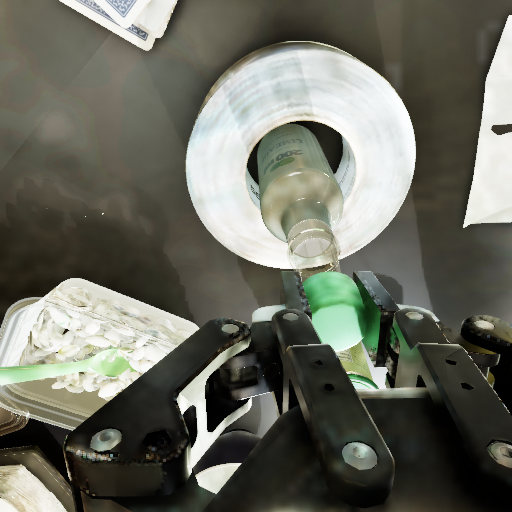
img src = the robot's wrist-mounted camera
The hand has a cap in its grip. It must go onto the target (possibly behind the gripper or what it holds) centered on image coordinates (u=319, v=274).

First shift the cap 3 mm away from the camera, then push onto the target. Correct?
Yes. It's already straight, so go ahead.
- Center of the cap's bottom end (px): (326, 297)
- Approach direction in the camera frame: [-0.02, -0.54, 0.84]
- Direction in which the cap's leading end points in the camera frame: [-0.03, -0.53, 0.85]
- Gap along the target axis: 20 mm
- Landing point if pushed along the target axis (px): (319, 268)
